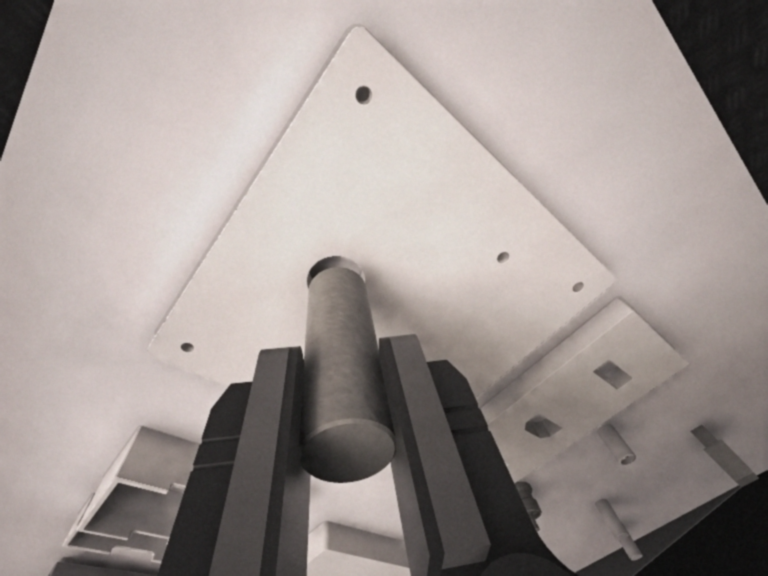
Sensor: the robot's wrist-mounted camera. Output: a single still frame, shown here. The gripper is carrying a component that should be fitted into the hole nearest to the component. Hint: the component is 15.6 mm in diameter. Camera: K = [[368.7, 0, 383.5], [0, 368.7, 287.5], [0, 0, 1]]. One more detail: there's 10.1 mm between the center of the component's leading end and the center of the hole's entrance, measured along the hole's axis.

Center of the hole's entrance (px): (336, 282)
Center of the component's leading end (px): (337, 292)
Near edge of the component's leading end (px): (336, 266)
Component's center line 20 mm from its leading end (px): (340, 338)
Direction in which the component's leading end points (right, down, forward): [-0.14, -0.51, 0.85]
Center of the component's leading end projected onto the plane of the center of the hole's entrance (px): (337, 273)
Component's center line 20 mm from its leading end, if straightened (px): (339, 340)
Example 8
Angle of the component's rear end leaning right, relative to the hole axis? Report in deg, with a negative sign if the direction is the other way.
1
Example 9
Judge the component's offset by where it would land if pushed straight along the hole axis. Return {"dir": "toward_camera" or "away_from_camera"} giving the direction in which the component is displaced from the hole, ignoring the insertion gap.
{"dir": "toward_camera"}
